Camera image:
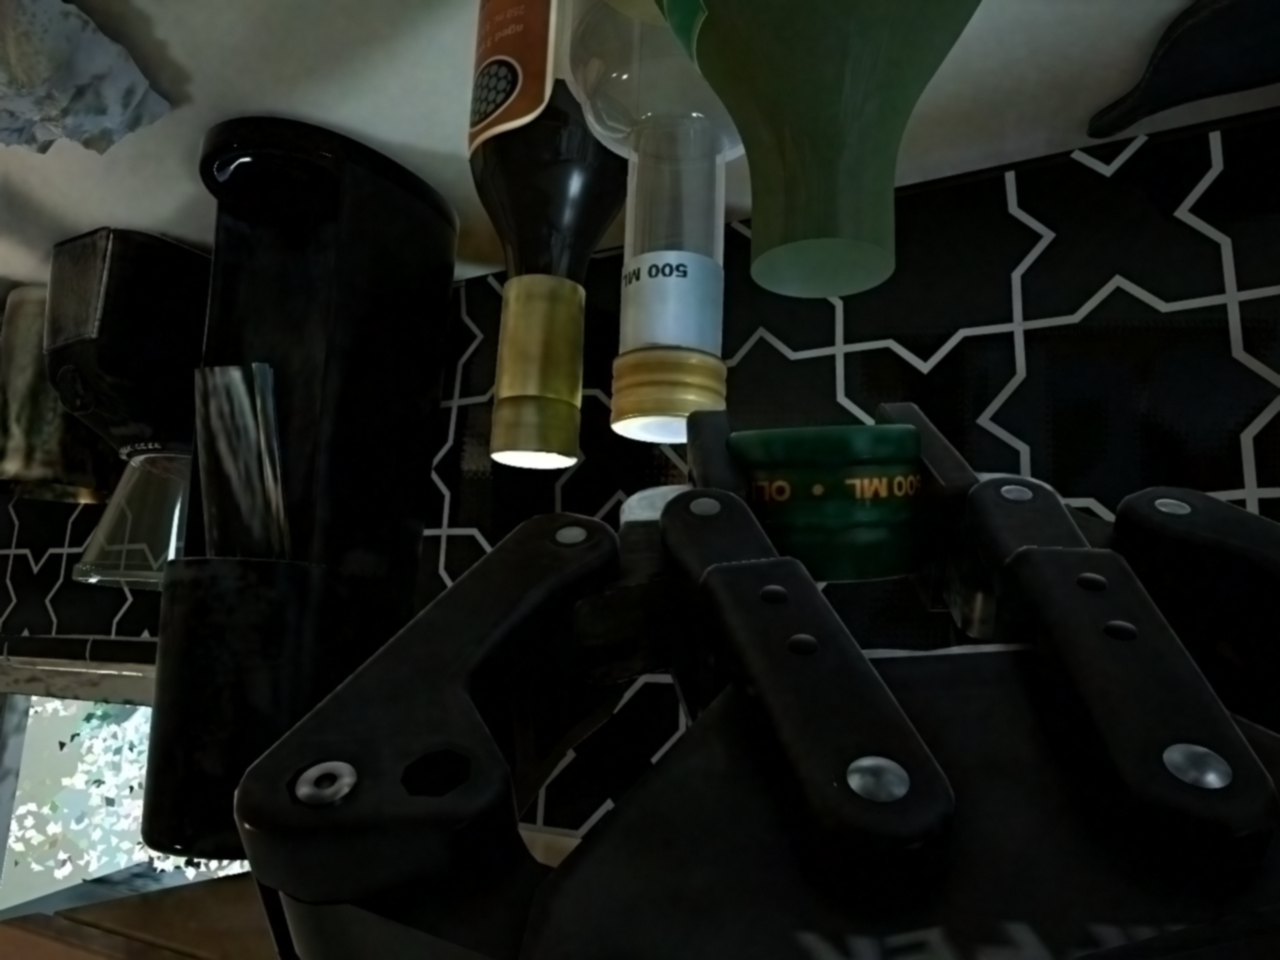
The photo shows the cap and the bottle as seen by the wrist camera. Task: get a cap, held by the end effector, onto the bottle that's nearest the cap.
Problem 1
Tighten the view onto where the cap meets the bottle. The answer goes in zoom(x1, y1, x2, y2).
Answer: zoom(520, 30, 1100, 610)
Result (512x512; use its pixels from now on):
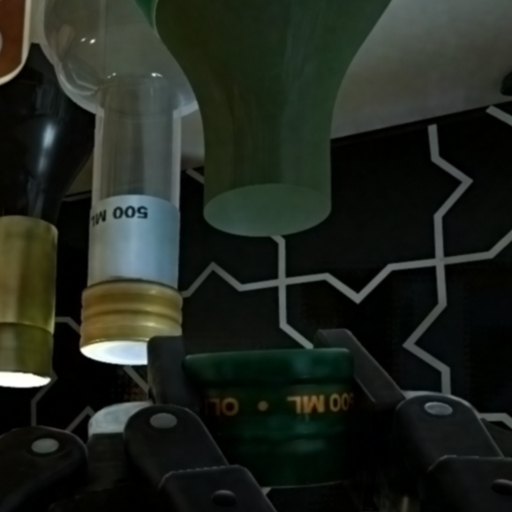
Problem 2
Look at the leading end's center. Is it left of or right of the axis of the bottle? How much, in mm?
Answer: 0 mm
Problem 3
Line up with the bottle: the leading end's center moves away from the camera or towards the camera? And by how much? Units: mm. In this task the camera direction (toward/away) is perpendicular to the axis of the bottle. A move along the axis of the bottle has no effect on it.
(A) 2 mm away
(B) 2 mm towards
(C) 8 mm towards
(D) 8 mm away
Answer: D
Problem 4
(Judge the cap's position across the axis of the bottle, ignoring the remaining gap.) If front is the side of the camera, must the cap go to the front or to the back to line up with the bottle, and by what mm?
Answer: To the back, 8 mm.
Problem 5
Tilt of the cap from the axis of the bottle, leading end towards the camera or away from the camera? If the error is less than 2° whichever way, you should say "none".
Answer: towards
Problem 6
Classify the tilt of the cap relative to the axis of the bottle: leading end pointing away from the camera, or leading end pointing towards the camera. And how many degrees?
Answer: towards, 13.1°
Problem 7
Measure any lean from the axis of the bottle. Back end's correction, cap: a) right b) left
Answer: b
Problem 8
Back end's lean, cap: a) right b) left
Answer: a
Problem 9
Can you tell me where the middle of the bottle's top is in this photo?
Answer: [266, 212]
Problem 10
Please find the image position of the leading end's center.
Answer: [265, 352]
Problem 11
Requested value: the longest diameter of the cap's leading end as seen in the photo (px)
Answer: 171 px
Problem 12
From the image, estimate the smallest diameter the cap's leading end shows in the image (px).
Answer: 5 px
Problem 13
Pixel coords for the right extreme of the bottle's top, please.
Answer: [331, 209]
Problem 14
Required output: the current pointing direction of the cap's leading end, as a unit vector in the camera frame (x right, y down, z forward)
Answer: [-0.04, -1.00, -0.02]
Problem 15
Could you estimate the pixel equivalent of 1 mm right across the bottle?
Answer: 5.1
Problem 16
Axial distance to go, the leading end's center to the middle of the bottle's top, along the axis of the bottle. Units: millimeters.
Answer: 31 mm
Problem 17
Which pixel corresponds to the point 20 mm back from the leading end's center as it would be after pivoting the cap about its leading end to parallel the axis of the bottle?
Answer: [265, 460]
